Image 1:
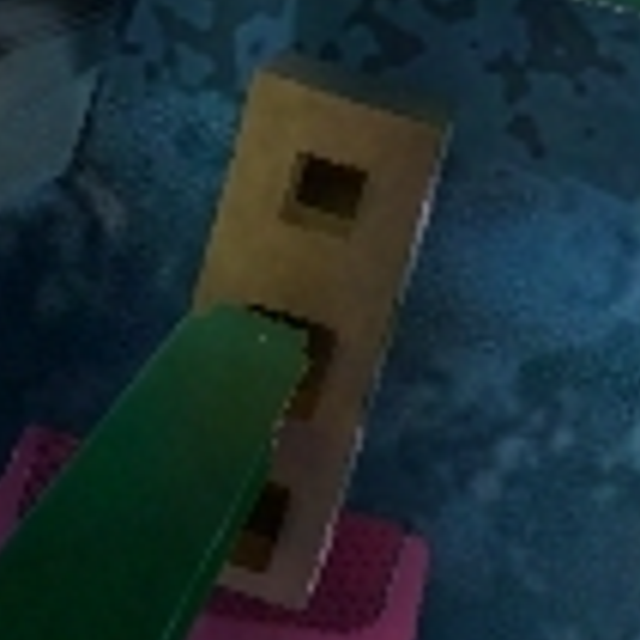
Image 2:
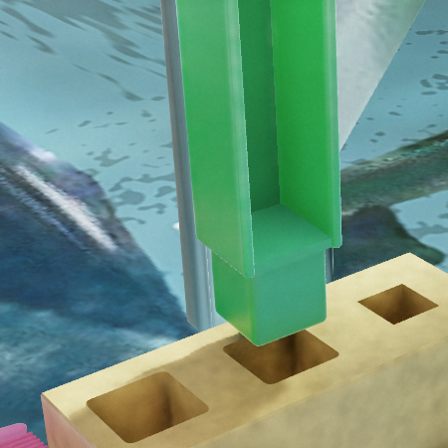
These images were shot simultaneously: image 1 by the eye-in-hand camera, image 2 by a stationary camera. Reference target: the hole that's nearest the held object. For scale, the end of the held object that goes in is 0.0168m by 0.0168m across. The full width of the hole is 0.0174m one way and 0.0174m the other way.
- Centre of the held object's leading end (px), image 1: (248, 359)
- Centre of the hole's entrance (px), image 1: (276, 362)
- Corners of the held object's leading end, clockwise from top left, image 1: (216, 296), (311, 330), (280, 420), (187, 386)
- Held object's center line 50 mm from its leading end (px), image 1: (181, 466)
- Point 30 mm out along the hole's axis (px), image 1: (240, 417)
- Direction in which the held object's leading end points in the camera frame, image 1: [0.18, -0.10, 0.98]
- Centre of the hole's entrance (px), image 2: (280, 351)
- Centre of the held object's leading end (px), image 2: (271, 318)
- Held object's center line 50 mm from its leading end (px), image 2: (257, 81)
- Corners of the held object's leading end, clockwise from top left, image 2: (213, 313), (284, 287), (330, 323), (256, 351)
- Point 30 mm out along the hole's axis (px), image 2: (273, 214)
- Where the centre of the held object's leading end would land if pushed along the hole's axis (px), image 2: (272, 341)
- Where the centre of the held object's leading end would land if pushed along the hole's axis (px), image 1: (255, 350)

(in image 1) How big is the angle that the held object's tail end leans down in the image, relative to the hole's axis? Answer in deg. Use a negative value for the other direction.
1

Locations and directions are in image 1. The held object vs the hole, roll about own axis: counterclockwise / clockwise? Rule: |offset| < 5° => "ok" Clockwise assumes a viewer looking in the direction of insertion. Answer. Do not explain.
ok

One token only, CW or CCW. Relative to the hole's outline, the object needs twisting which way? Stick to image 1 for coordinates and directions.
CCW

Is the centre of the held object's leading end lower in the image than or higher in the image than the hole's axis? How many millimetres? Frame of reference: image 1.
Higher, 1.9 mm

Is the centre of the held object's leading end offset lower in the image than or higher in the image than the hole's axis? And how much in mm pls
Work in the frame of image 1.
Higher, 1.9 mm

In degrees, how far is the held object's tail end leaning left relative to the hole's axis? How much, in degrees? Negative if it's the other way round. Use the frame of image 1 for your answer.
-1

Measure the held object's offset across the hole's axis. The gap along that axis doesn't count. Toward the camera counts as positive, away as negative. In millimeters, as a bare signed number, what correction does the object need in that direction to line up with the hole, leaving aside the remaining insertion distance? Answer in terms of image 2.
3.9

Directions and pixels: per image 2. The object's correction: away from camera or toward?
Toward the camera.
